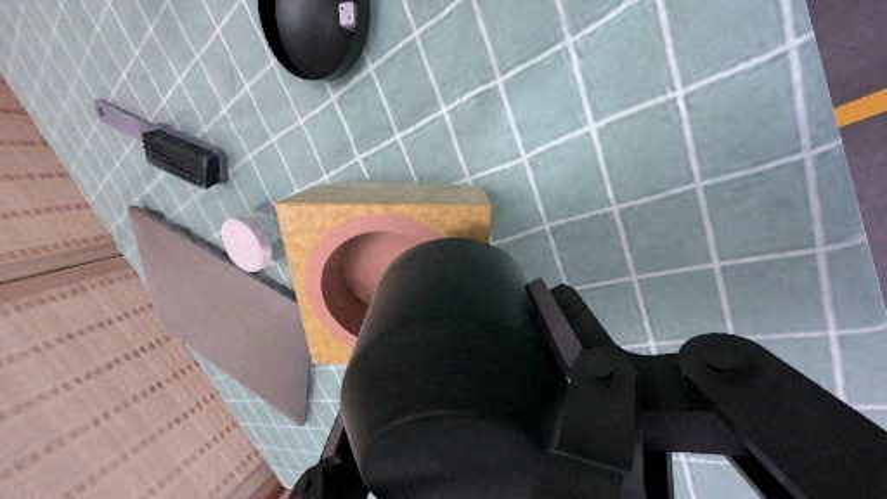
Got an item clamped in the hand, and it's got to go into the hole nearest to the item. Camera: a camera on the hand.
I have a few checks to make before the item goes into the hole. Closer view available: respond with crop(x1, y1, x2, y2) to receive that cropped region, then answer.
crop(230, 49, 680, 499)
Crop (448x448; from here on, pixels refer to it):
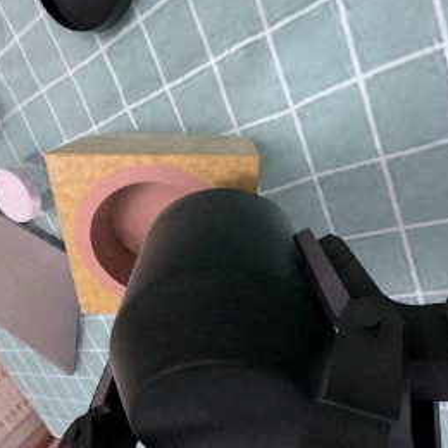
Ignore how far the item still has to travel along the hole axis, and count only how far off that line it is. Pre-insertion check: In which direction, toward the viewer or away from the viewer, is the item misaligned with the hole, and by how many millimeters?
Toward the viewer, 15 mm
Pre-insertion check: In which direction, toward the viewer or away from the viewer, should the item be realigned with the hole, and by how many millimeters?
Away from the viewer, 15 mm
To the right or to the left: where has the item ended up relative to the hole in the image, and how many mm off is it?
To the right, 35 mm
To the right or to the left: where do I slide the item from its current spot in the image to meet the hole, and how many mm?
To the left, 35 mm
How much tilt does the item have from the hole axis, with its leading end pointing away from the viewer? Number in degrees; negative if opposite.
0
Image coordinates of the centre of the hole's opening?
[157, 244]
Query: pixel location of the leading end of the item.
[222, 263]
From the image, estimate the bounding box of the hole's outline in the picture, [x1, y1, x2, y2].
[89, 181, 224, 296]
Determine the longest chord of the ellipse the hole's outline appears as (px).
136
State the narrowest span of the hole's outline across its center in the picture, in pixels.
113
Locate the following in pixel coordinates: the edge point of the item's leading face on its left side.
[142, 248]
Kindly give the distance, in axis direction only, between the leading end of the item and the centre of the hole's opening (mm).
28
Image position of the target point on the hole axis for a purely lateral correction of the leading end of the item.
[145, 276]
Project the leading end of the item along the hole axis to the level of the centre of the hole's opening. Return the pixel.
[222, 232]
